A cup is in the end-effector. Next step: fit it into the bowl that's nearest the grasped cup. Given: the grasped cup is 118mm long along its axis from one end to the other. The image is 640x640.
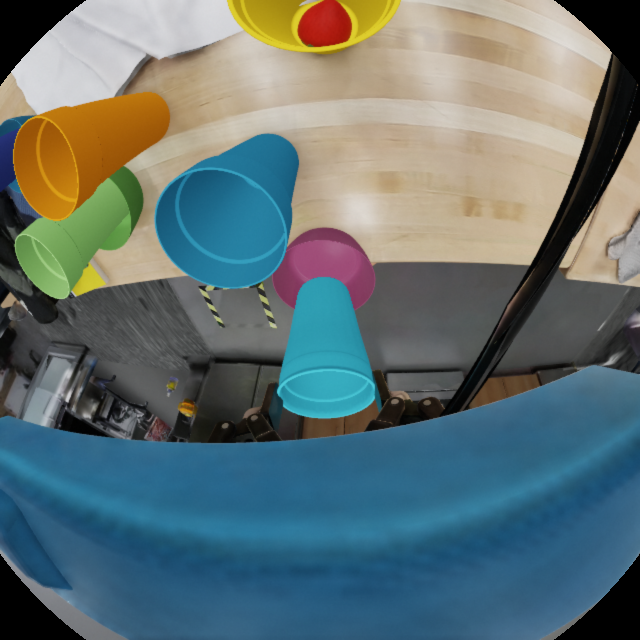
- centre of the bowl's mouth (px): [323, 283]
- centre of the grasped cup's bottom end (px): [323, 296]
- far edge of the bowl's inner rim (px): [321, 316]
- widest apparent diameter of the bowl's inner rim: 101 px
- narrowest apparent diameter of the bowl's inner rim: 76 px
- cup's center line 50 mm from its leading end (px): [324, 331]
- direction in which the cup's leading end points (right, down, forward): [-0.01, -0.70, 0.71]
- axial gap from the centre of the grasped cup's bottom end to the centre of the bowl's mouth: 33.7 mm
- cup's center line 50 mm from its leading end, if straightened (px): [320, 334]
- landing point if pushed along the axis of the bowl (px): [325, 275]

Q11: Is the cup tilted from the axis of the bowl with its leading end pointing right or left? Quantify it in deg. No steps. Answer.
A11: left, 4°

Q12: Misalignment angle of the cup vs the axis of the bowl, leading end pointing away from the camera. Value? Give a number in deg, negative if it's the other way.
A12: 5

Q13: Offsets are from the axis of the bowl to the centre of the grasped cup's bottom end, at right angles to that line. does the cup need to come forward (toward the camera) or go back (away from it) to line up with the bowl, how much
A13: back, 11.5 mm

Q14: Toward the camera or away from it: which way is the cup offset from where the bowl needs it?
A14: Toward
